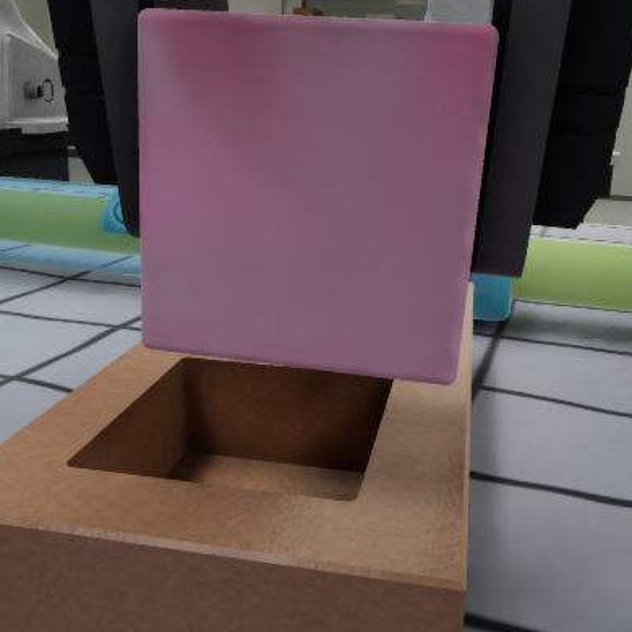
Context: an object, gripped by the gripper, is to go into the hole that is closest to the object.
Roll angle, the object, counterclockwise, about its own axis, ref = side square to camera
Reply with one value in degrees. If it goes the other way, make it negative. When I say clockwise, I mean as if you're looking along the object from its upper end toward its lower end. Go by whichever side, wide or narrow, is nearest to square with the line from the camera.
-10.0
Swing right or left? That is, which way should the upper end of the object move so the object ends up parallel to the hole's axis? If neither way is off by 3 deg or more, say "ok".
ok
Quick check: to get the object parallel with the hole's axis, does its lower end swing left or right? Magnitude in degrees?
1.3 deg right
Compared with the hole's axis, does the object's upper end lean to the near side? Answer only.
yes
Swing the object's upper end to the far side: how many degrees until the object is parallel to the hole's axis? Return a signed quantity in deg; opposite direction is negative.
2.2
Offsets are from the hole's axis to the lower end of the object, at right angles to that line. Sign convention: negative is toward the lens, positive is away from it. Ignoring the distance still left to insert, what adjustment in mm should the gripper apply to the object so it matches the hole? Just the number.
7.1
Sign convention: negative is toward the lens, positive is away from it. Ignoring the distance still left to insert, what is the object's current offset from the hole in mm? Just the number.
-7.1
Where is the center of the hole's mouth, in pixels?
(252, 415)
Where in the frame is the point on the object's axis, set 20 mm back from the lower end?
(333, 153)
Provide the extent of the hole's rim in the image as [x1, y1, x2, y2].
[62, 356, 394, 503]
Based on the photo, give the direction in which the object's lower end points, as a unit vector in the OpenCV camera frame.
[-0.06, 0.96, 0.28]
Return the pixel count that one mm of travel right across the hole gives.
7.2
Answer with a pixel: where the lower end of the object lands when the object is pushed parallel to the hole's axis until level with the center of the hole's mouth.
(321, 438)
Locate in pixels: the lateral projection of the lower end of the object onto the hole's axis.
(253, 297)
